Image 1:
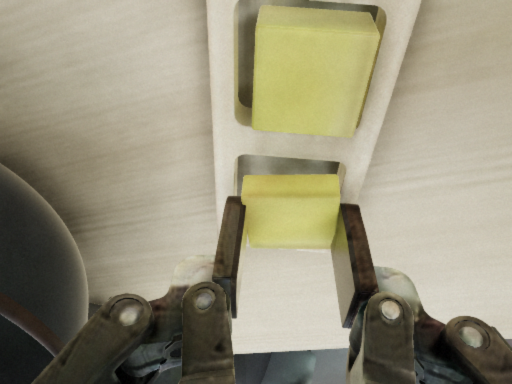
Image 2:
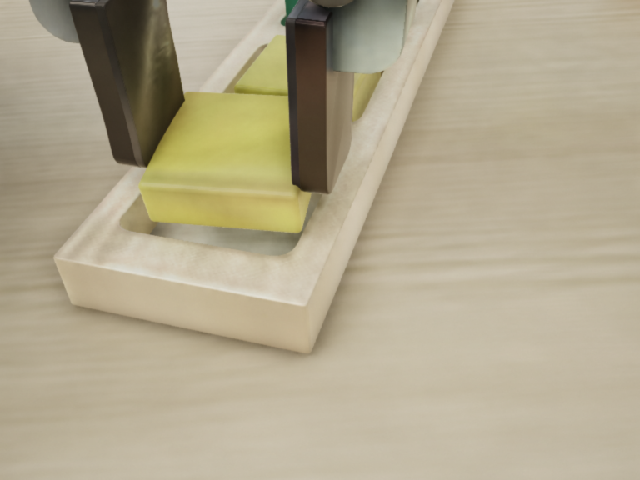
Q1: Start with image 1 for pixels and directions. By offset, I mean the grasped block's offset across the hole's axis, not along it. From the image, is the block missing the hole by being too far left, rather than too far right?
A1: No
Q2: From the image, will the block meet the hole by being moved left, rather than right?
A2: Yes
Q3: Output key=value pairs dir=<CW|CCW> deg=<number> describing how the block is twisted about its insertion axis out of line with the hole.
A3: dir=CCW deg=7
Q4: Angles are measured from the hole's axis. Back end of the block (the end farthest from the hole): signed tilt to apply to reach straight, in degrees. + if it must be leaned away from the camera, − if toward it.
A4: -7°
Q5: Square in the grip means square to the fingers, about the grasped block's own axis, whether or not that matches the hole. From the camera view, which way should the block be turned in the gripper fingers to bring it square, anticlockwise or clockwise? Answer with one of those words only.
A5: clockwise
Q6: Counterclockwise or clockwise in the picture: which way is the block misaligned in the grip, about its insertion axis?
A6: counterclockwise
